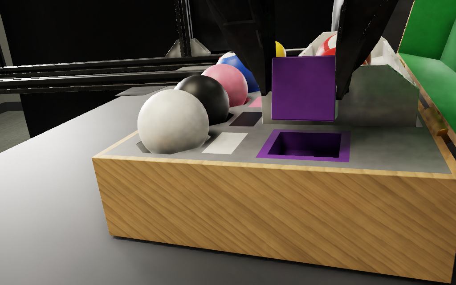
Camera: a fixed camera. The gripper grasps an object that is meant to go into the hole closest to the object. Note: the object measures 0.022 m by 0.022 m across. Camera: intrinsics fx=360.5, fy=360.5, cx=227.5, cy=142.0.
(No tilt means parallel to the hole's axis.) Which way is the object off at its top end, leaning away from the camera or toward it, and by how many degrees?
Away from the camera, 13°

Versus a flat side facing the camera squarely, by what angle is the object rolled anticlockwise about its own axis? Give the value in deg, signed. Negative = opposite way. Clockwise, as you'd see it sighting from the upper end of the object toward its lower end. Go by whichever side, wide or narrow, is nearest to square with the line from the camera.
-7

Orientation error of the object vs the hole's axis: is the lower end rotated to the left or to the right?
left

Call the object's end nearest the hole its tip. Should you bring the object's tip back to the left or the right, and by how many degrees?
The right, 2°

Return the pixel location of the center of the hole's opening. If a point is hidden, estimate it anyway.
[306, 143]

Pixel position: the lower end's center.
[306, 118]

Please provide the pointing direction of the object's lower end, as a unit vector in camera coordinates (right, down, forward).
[0.00, 0.99, 0.14]

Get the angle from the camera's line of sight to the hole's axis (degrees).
69°

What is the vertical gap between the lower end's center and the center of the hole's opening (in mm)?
9.9 mm

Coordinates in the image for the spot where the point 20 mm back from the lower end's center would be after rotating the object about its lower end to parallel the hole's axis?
[305, 64]

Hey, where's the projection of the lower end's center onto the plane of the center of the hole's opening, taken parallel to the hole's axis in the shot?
[306, 143]

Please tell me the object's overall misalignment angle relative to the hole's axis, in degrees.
13°
